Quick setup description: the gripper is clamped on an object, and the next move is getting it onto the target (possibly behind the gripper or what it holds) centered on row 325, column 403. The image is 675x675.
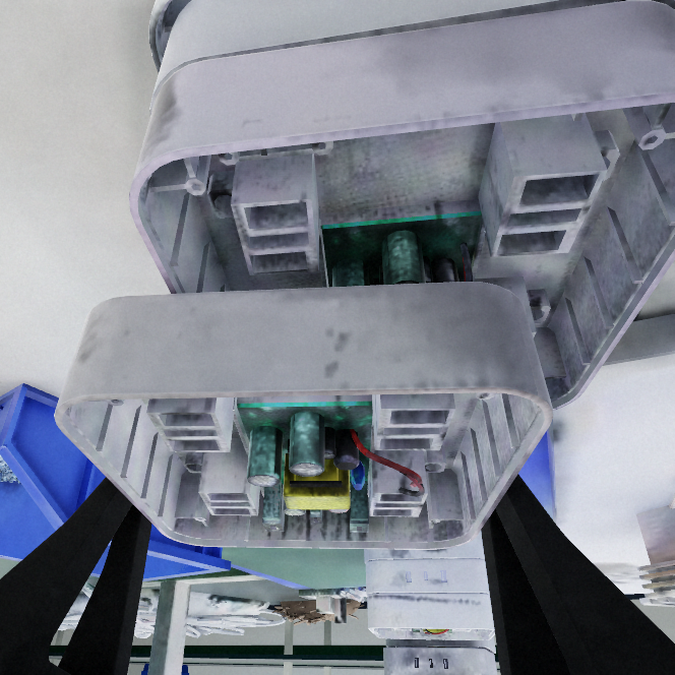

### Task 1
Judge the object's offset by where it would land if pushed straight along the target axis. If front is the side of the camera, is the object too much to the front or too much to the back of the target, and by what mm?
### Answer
Too much to the back, 32 mm.
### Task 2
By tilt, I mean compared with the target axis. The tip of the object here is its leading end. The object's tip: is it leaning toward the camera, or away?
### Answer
away
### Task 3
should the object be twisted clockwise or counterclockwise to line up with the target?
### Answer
counterclockwise
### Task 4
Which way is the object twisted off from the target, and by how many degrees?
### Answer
Clockwise, 3°
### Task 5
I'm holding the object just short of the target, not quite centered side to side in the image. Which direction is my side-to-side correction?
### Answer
Rightward.
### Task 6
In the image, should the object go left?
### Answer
No
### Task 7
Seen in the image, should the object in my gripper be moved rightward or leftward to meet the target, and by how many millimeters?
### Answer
Rightward, 23 mm
